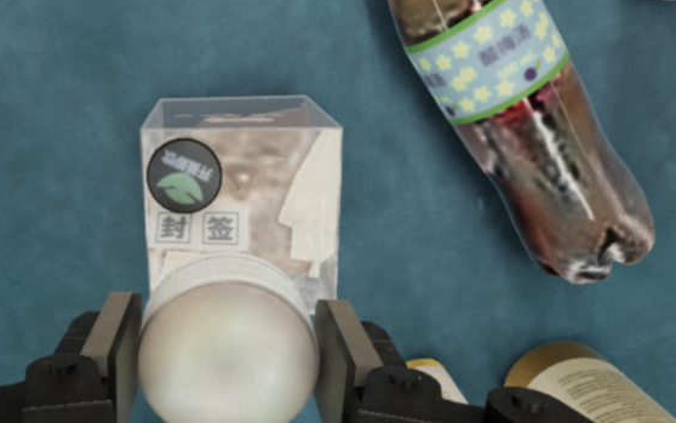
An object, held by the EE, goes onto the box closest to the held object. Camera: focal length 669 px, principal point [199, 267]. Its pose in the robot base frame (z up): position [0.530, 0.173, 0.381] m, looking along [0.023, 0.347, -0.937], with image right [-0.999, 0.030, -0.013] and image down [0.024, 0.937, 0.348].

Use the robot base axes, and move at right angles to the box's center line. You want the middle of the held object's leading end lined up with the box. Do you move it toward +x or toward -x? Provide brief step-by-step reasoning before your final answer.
Move to the right ≈ 8.5 mm, along [-1.00, -0.09, 0.00]
Move further from the camera ≈ 10.8 mm, along [-0.09, 1.00, 0.00]
x: 8.5 × -1.0 + 10.8 × -0.09 = -9.5 mm
Answer: -x

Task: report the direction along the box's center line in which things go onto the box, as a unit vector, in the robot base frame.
[0.00, 0.00, -1.00]

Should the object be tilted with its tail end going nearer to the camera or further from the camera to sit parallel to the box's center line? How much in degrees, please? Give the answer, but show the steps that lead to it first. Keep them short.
If it were straight, the object would be seen about 26° from end-on
It's seen about 25° from end-on
Its tail end leans 26 - 25 = 1° nearer to the camera, so its leading end points further from the camera
Answer: Further, 1 degree

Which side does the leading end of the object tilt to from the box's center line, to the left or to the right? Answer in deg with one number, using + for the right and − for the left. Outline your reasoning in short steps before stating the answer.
Leading end at [225, 331]
10 mm back along its center line: [226, 349]
If it were straight, that would be at [226, 350]
The difference has a component of 0.1 px to the left
At about 4.35 px/mm, that's 0.1 / 4.35 = 0.0 mm
Its tail end leans asin(0.0 / 10) = 0° that way
Answer: 0

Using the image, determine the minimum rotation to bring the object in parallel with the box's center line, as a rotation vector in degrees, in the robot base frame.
[-1, 0, 0]

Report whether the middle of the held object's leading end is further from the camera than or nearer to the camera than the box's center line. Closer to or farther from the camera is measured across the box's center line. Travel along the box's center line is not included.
Nearer

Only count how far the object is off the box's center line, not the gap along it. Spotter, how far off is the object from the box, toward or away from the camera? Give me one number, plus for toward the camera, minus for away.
+10.8 mm

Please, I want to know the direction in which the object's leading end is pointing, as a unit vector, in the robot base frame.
[-0.01, 0.02, -1.00]

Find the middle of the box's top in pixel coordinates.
[242, 226]

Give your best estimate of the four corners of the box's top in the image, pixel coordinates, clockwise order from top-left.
[138, 128], [344, 122], [336, 315], [150, 319]

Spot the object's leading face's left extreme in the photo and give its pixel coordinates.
[143, 339]

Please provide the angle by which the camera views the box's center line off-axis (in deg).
17 degrees

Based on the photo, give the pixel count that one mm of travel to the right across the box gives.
2.4

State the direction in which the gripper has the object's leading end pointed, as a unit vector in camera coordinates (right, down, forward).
[0.02, -0.33, 0.94]

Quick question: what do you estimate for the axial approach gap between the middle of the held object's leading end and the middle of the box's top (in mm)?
119.6 mm

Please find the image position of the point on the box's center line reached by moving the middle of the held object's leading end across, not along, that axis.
[264, 366]

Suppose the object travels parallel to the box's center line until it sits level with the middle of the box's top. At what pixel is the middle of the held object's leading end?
[219, 204]

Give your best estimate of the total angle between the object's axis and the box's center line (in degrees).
1 degree
